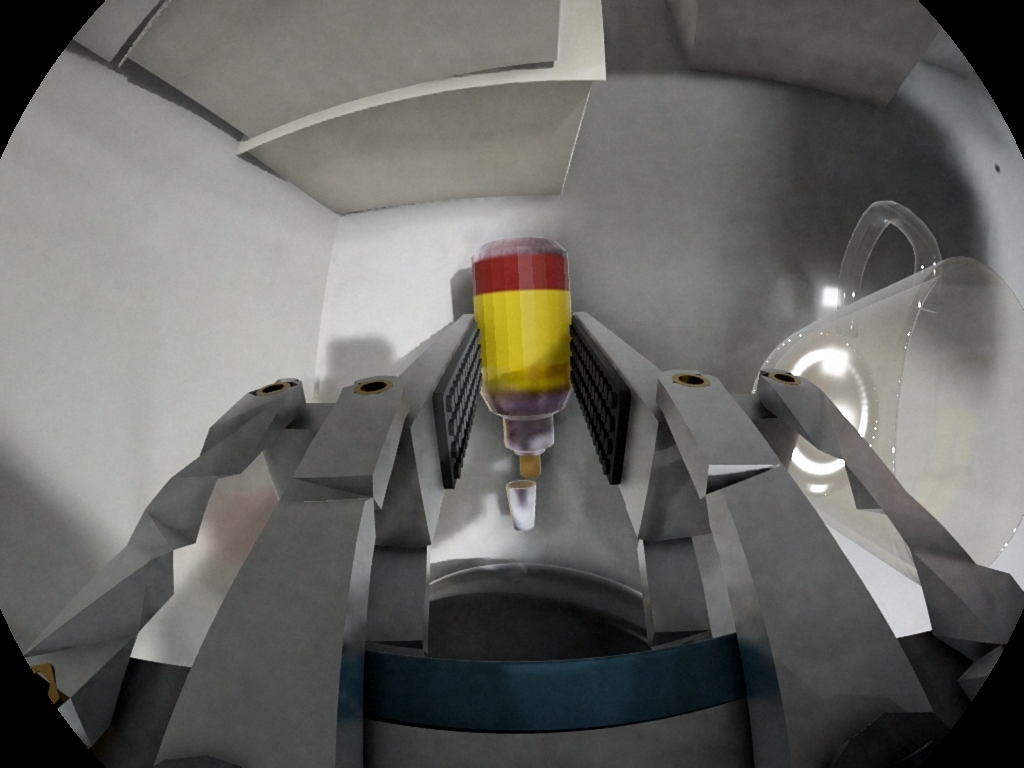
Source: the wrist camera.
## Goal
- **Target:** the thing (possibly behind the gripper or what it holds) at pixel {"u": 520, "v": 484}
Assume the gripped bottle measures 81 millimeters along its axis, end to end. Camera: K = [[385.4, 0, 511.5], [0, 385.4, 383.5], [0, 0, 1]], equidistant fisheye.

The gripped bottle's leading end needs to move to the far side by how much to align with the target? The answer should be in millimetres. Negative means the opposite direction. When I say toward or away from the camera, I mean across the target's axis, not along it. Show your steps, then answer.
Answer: Leading end at (530, 473), target at (520, 484)
Gap along the axis ≈ 2.3 mm
Pushed straight in, it lands at (531, 479)
Its miss has a component of 4.0 px to the far side
Scale that way ≈ 0.79 px/mm
Offset = 4.0 / 0.79 = 5.1 mm
=> -5.1
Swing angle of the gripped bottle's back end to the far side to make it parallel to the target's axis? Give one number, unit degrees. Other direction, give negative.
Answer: 7
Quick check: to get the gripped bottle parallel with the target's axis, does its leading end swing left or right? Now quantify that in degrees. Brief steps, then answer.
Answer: Leading end at (530, 473)
50 mm back along its center line: (523, 334)
If it were straight, that would be at (522, 335)
The difference has a component of 1.4 px right
At about 2.88 px/mm, that's 1.4 / 2.88 = 0.5 mm
Its back end leans asin(0.5 / 50) = 1° that way, so its leading end points left
=> Right, 1°
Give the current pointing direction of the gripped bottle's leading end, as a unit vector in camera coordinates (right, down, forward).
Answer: [0.05, 0.99, 0.15]
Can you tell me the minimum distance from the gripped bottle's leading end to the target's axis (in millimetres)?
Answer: 6.3 mm
